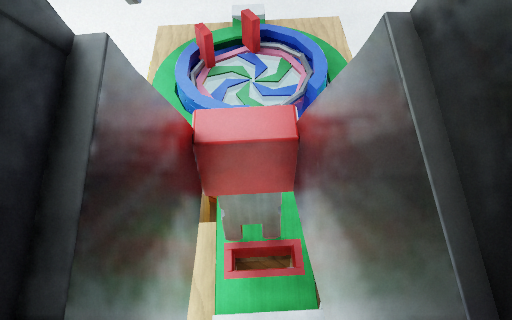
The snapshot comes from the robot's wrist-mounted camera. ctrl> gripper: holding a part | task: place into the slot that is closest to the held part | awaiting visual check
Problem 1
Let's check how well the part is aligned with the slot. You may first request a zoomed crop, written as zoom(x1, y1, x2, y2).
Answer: zoom(110, 60, 370, 320)
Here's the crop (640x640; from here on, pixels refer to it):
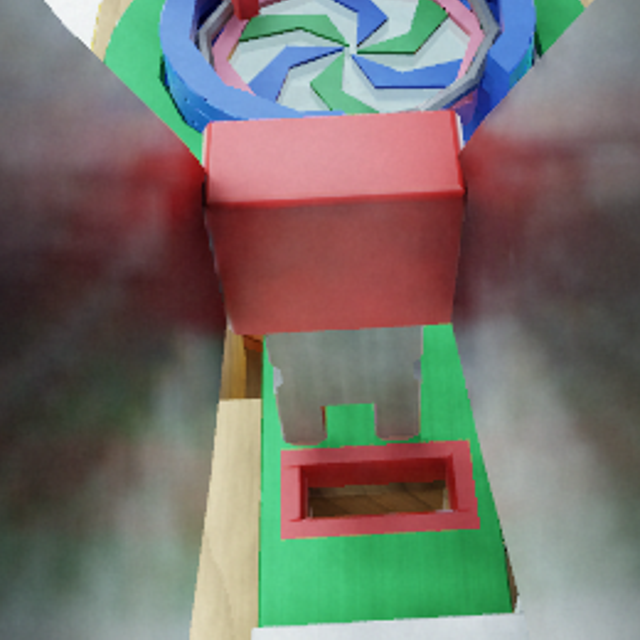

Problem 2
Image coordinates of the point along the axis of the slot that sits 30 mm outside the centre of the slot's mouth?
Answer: (370, 330)

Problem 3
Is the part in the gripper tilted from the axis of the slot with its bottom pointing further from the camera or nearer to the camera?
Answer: Further

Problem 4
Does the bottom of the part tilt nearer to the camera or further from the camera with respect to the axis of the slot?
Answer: Further

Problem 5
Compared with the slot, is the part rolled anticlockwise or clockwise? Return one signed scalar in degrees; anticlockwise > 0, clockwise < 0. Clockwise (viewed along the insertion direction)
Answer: 0

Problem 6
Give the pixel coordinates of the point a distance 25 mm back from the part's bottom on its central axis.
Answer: (344, 325)

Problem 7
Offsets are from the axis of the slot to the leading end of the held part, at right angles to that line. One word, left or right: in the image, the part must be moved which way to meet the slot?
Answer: right

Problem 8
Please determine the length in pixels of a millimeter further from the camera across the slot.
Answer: 7.4

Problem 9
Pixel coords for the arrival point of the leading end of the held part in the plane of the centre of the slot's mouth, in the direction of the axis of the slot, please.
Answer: (352, 446)

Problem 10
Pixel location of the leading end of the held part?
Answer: (351, 434)

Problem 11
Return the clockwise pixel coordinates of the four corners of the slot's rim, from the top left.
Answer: (303, 468), (448, 460), (453, 508), (303, 517)

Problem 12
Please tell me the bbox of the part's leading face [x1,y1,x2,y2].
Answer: [291, 419, 412, 450]

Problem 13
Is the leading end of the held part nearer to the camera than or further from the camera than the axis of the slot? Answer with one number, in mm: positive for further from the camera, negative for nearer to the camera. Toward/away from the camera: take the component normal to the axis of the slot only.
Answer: 6

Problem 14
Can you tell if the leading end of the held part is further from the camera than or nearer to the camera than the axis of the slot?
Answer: Further

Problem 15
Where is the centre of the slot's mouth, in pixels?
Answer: (377, 488)
